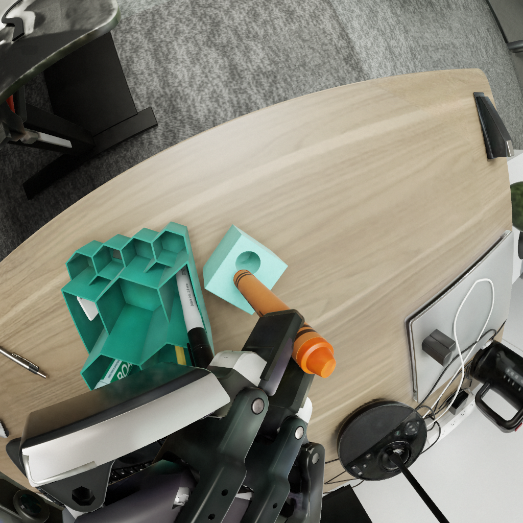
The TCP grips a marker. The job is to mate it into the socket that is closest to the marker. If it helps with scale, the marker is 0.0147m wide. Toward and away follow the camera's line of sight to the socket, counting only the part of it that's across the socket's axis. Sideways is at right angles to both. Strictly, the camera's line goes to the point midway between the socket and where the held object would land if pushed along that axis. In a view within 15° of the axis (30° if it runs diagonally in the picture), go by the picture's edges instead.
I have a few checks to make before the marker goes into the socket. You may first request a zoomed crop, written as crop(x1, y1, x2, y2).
crop(200, 230, 300, 330)
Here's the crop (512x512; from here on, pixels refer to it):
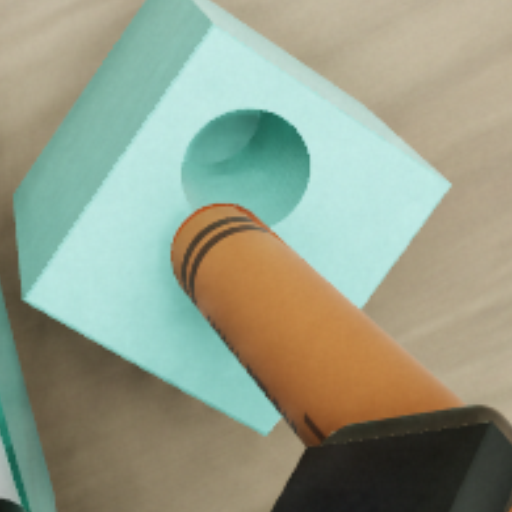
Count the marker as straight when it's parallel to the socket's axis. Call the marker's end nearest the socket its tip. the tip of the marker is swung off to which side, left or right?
left
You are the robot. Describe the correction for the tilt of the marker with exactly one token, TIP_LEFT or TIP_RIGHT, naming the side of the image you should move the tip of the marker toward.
TIP_RIGHT
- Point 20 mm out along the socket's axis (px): (274, 214)
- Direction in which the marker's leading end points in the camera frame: [-0.32, -0.22, 0.92]
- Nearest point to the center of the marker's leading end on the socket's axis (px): (256, 187)
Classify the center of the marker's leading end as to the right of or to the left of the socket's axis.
Left
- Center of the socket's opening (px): (246, 171)
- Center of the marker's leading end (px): (218, 250)
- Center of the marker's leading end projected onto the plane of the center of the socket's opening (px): (210, 232)
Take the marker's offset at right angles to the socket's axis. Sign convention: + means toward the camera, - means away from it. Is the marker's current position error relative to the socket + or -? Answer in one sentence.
The error is -.
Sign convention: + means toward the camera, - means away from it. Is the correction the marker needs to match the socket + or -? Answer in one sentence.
The correction is +.
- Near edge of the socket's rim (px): (215, 117)
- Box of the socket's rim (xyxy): [181, 108, 310, 233]
